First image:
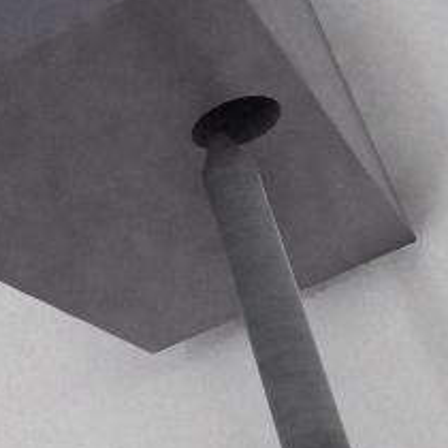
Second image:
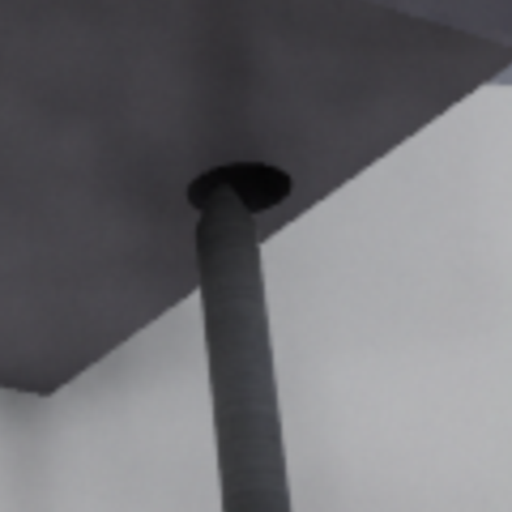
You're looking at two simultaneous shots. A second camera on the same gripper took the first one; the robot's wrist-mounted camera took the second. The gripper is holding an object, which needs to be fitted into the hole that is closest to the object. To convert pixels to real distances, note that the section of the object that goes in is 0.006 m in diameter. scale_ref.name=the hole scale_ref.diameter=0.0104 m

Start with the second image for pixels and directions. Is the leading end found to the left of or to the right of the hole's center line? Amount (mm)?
Left, 1.7 mm

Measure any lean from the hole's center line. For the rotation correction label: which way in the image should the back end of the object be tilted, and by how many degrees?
Left, 4°

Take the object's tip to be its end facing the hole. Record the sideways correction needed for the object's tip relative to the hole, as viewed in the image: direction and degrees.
Right, 4°

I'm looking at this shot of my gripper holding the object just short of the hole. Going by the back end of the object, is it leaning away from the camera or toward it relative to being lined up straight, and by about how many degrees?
Toward the camera, 6°

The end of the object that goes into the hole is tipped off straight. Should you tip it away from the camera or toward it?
toward

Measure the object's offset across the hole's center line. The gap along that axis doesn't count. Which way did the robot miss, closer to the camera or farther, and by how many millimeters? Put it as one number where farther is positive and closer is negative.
-1.8 mm

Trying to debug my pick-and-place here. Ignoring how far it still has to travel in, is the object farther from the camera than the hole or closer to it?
Closer
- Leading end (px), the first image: [217, 136]
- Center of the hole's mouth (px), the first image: [236, 123]
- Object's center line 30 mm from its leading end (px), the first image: [297, 390]
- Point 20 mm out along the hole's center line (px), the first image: [297, 287]
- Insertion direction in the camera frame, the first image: [-0.27, -0.82, 0.51]
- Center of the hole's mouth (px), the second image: [238, 190]
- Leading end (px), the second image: [221, 189]
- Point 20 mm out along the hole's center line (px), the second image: [244, 370]
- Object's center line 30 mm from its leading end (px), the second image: [250, 454]
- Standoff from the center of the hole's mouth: 0.8 mm
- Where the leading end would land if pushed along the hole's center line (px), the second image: [221, 182]
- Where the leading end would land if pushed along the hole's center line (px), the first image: [215, 131]

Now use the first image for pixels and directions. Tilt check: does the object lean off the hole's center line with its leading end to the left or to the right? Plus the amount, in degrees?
Right, 2°

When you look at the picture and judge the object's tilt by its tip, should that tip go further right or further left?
The tip should go further left.

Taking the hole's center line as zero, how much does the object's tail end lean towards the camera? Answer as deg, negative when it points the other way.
7
